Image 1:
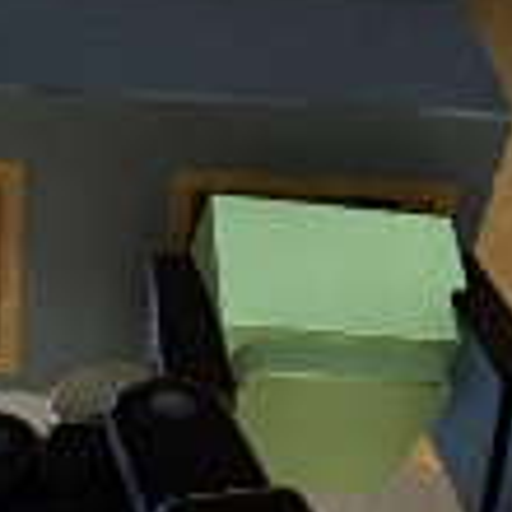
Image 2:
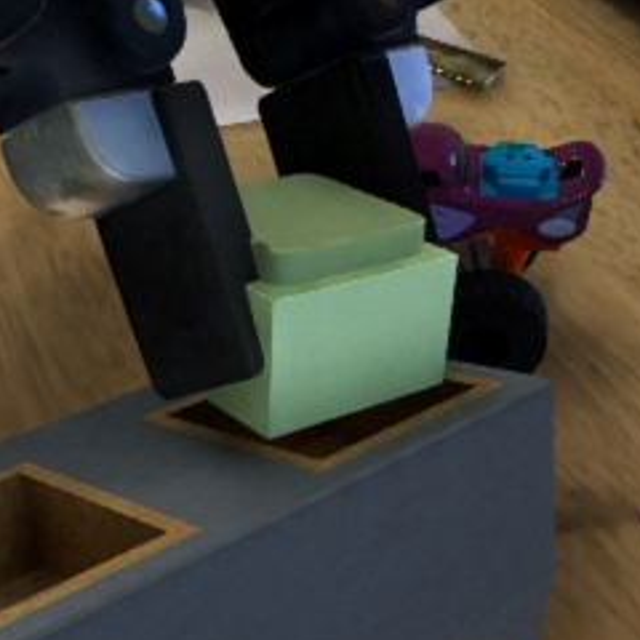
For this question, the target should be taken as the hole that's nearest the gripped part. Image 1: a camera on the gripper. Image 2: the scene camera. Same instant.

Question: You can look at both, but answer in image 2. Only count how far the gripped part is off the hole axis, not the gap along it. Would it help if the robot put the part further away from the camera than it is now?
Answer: No
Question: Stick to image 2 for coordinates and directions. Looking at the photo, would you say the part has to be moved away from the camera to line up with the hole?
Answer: No
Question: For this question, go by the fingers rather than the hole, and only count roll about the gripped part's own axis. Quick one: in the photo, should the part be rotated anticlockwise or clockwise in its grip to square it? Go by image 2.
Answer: It should be rotated anticlockwise in its grip.
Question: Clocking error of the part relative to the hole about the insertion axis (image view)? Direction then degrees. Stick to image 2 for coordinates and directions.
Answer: CW 6 deg
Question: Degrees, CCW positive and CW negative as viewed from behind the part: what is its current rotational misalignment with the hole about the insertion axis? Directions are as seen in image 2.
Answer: -6°
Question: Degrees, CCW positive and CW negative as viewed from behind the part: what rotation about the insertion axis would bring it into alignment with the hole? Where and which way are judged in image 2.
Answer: 6°
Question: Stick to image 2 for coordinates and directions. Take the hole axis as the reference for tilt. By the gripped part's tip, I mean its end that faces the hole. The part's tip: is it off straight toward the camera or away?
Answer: Away, by 7°.
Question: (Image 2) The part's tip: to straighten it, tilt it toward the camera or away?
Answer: Toward, by 7°.
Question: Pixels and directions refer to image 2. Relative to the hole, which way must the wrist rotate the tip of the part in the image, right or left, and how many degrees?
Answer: Right, 8 degrees
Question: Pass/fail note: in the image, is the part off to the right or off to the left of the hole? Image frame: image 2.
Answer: Off to the left
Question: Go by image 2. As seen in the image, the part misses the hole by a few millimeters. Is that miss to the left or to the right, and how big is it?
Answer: To the left, 4.0 mm
